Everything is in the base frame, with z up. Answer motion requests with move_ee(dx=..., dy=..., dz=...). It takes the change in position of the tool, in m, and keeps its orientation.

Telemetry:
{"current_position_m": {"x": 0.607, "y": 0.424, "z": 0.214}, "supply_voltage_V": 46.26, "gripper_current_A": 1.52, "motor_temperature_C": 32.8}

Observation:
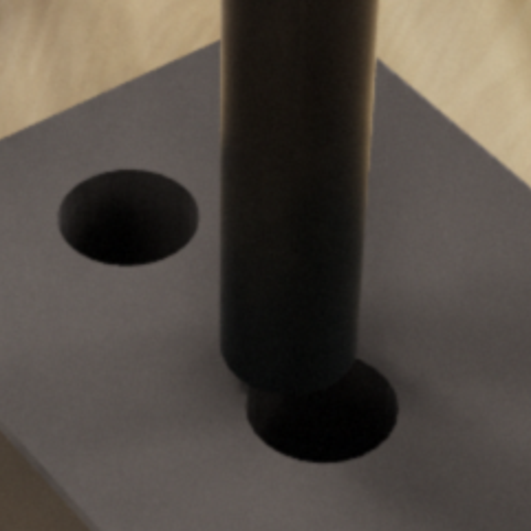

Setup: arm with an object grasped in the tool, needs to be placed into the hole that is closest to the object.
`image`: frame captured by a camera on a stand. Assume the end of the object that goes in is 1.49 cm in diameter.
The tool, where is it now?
{"x": 0.607, "y": 0.424, "z": 0.214}
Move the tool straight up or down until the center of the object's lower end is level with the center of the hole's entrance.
move_ee(dx=0.000, dy=0.000, dz=-0.003)
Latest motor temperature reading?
32.8 C
